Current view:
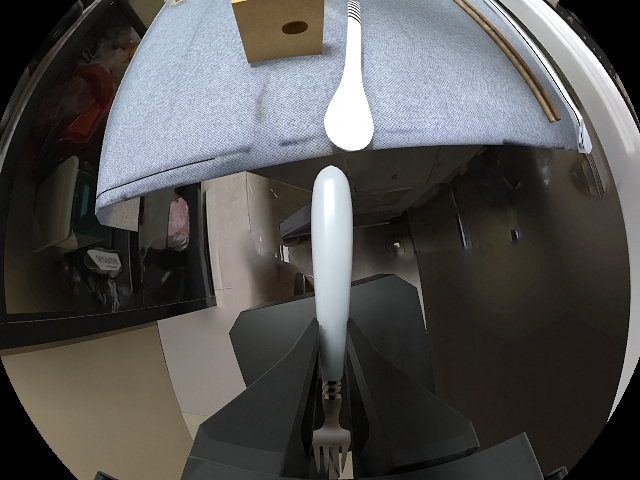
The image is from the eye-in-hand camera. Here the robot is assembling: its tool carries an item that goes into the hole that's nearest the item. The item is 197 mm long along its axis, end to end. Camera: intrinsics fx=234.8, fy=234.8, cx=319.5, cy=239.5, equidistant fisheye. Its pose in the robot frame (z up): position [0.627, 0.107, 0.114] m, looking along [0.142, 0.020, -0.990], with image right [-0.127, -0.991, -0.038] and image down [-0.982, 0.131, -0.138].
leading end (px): (331, 165)
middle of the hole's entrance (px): (294, 27)
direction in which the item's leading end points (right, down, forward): [-0.01, -1.00, -0.05]
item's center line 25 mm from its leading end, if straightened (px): (339, 222)
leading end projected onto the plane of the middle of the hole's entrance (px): (306, 33)
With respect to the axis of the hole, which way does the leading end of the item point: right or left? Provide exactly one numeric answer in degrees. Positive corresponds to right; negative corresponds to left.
7
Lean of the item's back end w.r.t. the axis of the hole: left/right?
left
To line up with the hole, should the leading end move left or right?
left
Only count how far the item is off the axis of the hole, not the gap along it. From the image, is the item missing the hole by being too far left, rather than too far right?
No
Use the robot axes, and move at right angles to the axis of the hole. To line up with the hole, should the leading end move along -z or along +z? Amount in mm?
5.9 mm +z
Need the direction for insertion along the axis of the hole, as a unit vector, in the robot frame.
[1.00, 0.00, 0.00]
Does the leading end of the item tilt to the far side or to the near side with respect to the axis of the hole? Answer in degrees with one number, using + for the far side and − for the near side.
-11
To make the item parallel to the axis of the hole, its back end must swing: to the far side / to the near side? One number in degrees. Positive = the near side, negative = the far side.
11
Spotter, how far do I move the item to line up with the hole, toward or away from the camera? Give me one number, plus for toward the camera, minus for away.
+6.1 mm
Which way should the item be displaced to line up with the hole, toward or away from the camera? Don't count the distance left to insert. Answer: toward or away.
toward
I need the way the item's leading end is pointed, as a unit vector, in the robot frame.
[0.97, -0.12, 0.19]
